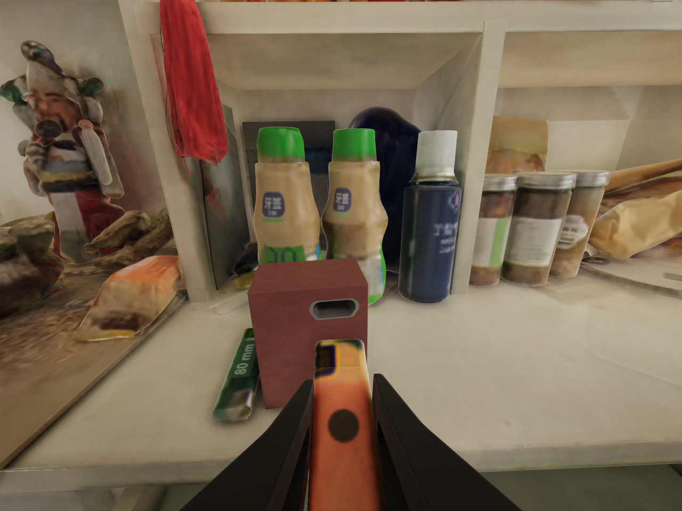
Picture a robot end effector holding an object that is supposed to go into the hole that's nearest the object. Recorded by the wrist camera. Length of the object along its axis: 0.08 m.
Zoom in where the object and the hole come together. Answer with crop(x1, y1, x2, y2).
crop(190, 221, 480, 511)
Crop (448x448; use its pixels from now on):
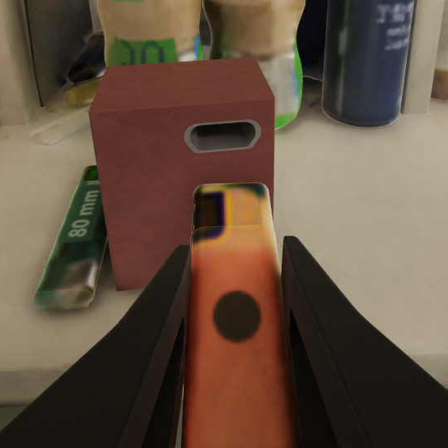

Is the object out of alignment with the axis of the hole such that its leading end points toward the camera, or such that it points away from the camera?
Toward

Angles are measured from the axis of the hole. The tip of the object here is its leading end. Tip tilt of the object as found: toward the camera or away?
As found, the tip is tilted 14° toward the camera.

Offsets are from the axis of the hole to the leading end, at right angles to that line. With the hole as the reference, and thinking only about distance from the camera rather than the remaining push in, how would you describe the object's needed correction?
Closer to the camera

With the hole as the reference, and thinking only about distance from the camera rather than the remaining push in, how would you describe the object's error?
Further from the camera than the target
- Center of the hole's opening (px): [223, 136]
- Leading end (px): [230, 191]
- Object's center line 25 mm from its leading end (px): [234, 275]
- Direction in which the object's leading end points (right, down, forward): [-0.04, -0.56, 0.83]
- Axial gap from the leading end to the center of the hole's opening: 26 mm
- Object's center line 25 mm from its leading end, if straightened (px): [243, 257]
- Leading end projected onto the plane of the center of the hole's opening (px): [222, 145]
